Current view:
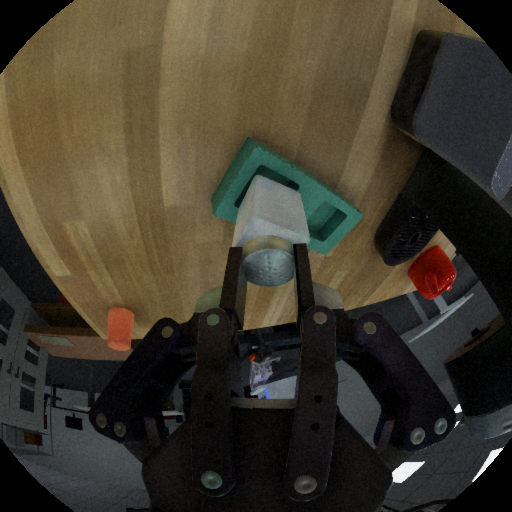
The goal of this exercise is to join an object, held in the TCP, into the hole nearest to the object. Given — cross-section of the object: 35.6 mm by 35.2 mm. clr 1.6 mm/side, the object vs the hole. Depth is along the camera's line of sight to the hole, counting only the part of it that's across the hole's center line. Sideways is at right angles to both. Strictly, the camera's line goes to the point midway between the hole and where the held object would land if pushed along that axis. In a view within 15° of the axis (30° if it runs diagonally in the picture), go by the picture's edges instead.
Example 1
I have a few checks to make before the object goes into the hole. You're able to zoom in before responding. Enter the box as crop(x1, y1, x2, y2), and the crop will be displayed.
crop(150, 140, 330, 320)
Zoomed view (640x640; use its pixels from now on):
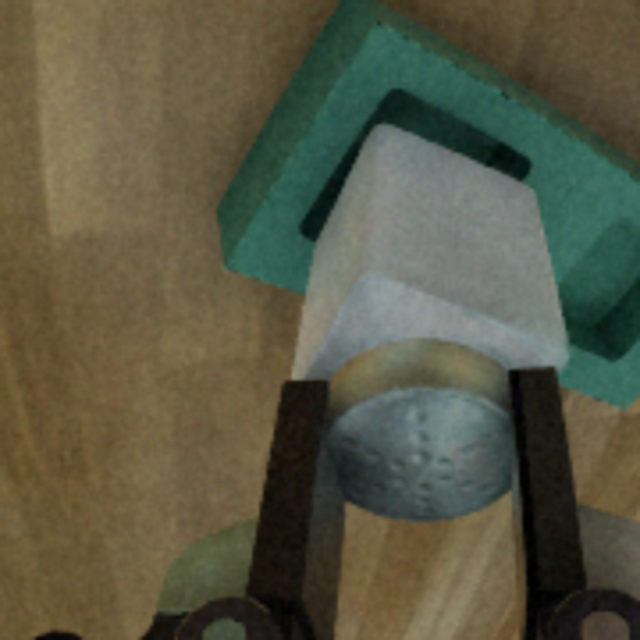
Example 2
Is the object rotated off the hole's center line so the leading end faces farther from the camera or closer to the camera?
farther
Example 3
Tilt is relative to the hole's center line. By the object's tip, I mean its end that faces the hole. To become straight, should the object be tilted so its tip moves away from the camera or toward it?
It should be tilted so its tip moves toward the camera.
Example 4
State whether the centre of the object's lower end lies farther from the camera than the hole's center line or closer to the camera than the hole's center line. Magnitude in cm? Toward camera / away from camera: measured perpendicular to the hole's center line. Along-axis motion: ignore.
0.1 cm farther
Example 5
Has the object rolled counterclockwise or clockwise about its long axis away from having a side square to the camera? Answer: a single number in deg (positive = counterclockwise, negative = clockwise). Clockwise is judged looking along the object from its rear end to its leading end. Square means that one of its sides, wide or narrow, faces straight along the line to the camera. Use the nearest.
-26
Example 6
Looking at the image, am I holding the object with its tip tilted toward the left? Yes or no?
No
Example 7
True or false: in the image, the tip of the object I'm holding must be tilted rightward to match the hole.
False
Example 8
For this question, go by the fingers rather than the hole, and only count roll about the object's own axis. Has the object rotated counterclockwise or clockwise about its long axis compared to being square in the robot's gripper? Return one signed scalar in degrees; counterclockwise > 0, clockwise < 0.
-31
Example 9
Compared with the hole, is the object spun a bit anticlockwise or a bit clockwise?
anticlockwise
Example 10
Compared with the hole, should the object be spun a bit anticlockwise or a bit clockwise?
clockwise
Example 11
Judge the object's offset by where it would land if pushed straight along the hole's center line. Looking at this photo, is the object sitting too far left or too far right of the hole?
It's sitting too far left.
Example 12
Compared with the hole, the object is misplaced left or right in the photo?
Left
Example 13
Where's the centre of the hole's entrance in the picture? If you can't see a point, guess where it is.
x=417, y=195
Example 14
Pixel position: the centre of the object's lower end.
x=421, y=218
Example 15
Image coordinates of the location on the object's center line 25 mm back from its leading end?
x=421, y=291
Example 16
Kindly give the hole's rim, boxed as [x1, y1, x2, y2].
[293, 83, 537, 289]
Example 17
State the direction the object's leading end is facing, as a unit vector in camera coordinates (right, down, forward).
[0.04, -0.73, 0.68]
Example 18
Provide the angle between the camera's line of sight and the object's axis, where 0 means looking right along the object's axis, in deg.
32
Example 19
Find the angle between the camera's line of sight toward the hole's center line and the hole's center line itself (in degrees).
36
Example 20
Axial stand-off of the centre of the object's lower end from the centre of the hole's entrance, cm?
0.6 cm
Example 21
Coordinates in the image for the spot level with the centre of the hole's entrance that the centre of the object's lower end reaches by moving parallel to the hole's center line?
x=413, y=203
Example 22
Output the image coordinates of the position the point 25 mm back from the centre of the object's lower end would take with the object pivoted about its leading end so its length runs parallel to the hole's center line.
x=458, y=292
